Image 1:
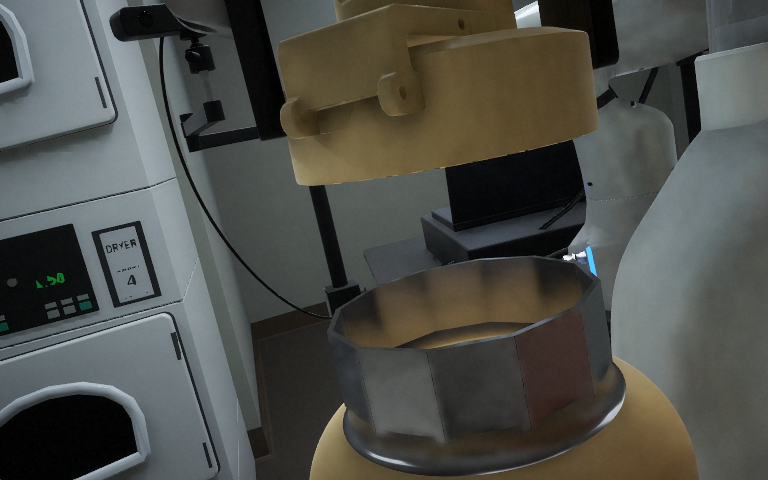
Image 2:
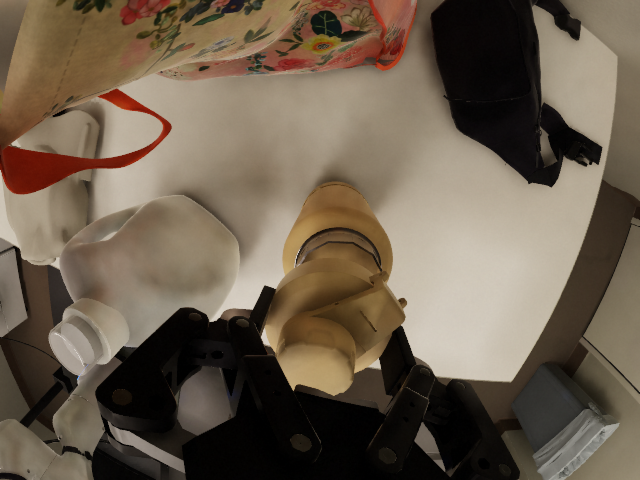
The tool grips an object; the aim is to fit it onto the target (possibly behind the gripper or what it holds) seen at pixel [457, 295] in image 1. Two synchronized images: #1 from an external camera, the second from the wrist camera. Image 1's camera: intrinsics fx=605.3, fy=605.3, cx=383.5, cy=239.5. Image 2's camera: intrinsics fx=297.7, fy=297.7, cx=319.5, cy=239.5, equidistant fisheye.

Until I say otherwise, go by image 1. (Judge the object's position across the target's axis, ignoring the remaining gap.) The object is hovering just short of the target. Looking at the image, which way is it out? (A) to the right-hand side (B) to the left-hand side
A

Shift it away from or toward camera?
Toward

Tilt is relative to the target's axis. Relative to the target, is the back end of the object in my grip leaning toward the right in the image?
Yes

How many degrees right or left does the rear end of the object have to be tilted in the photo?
2° left.
